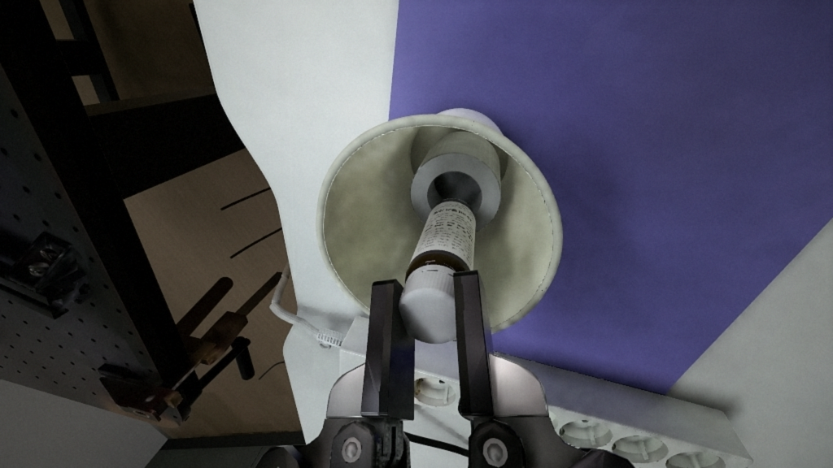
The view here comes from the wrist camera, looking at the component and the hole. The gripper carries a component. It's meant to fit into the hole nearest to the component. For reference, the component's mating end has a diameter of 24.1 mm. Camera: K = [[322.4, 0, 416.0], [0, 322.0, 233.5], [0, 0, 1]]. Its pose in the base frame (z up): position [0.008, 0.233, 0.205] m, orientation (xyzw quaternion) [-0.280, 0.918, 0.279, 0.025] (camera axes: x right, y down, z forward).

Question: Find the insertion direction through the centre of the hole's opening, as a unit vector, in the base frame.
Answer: [0.00, 0.00, -1.00]
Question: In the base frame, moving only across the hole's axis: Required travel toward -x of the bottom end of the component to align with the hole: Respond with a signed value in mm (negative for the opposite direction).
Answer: -5.6
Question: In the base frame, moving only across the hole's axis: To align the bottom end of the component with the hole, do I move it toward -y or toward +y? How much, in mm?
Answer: -y, 9.2 mm
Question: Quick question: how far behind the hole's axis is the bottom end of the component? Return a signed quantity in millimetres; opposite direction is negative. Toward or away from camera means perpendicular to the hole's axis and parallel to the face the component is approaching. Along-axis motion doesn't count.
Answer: 10.6
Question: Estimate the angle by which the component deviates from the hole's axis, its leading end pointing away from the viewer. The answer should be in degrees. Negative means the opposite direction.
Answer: 5
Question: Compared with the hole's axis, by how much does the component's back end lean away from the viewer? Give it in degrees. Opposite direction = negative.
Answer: -5
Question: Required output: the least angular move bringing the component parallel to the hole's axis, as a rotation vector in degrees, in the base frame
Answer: [-5, -2, 0]
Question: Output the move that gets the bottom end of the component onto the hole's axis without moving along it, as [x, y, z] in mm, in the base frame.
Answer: [5.6, -9.2, 0.0]
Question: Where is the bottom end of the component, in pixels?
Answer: [452, 219]
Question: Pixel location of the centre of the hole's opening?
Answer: [454, 197]
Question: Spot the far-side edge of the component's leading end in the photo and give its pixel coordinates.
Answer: [447, 238]
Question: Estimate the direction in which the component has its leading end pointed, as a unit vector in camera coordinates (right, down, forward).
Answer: [0.19, -0.42, 0.89]
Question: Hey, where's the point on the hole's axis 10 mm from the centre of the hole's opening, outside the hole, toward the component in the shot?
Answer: [452, 205]
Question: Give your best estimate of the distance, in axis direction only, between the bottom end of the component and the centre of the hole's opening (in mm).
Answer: 3.2 mm
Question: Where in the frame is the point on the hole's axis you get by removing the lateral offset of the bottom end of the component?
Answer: [453, 200]
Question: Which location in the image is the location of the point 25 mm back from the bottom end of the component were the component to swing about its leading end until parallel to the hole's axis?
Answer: [446, 244]
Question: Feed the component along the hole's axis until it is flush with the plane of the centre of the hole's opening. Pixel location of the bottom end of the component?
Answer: [453, 216]
